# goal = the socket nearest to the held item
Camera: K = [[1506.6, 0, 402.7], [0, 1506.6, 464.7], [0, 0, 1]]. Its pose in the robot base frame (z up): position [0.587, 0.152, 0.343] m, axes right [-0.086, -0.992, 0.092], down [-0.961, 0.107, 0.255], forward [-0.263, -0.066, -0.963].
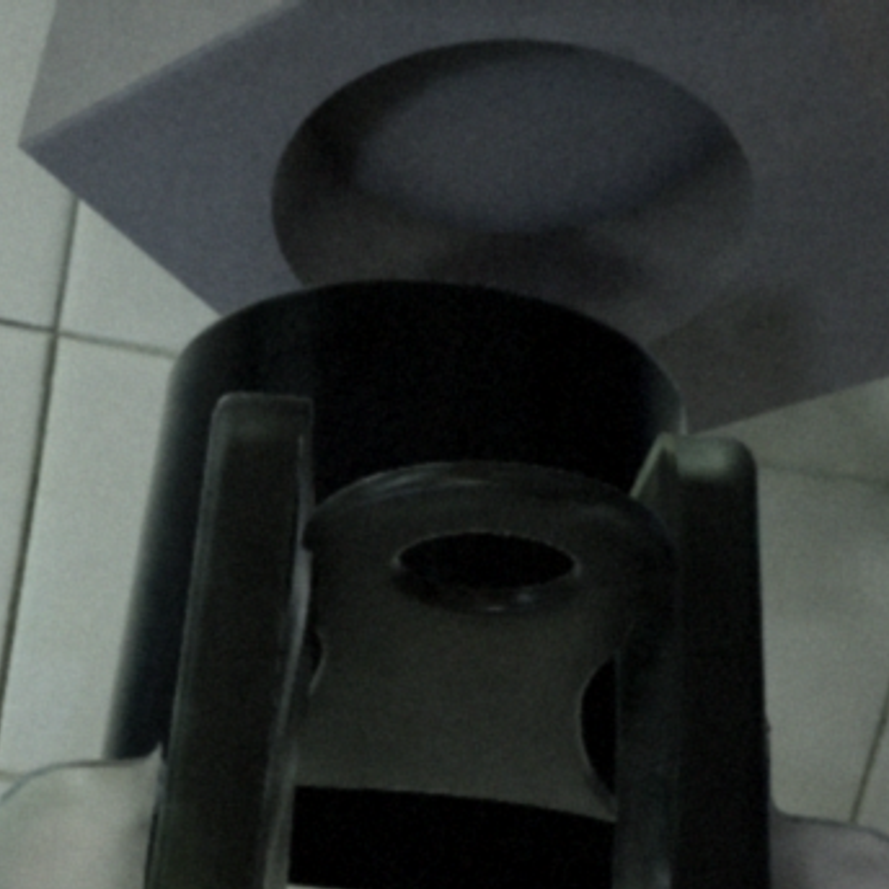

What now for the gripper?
Tilt the held item's tail end 9° toward the camera, pivoting on its leading end. Move the held item 11 mm right and 6 mm away from the camera. Then slide it straight in.
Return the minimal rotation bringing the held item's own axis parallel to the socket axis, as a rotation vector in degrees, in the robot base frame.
[1, 9, -1]
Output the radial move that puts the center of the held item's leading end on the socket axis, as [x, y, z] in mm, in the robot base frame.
[-5.8, -11.1, -2.4]
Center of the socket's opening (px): [510, 226]
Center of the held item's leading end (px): [425, 402]
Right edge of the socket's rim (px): [752, 236]
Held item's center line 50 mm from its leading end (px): [401, 760]
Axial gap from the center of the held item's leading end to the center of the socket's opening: 38 mm
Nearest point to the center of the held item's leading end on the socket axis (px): [504, 430]
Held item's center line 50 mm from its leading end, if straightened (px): [402, 741]
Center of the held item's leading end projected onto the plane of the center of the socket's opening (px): [438, 197]
